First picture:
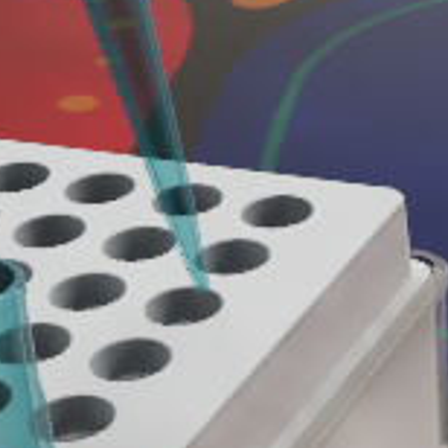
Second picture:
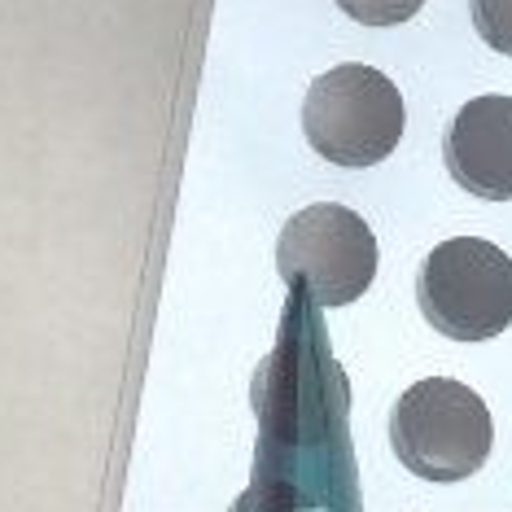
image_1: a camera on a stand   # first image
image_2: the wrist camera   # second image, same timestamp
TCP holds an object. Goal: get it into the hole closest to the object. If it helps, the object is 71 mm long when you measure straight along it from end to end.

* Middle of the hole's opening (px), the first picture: (182,305)
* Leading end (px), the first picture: (203,289)
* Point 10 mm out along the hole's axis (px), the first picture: (169,211)
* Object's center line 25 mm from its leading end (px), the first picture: (126,36)
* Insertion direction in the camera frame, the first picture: [0.04, 0.84, 0.54]
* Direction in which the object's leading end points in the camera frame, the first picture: [0.22, 0.90, 0.37]
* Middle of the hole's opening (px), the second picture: (326,254)
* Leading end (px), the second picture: (301,279)
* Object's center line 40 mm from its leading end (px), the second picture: (304,493)
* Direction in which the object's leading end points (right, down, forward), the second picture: [0.06, -0.16, 0.99]
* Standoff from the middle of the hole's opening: 0.9 mm
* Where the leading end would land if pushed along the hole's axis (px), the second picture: (304,276)
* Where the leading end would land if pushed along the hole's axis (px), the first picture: (204,297)

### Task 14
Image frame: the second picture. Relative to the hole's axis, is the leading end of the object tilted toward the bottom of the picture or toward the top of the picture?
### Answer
Up

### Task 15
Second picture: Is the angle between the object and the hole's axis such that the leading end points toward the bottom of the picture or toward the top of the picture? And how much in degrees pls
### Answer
Up, 8 degrees

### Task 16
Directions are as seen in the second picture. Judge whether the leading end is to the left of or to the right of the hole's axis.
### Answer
Left

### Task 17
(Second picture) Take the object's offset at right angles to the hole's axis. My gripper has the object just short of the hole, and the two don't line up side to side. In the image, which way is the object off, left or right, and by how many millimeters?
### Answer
Left, 1.7 mm

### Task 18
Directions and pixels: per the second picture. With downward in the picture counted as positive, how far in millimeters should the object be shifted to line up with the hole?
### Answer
-1.7 mm

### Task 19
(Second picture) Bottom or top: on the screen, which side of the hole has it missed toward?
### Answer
bottom
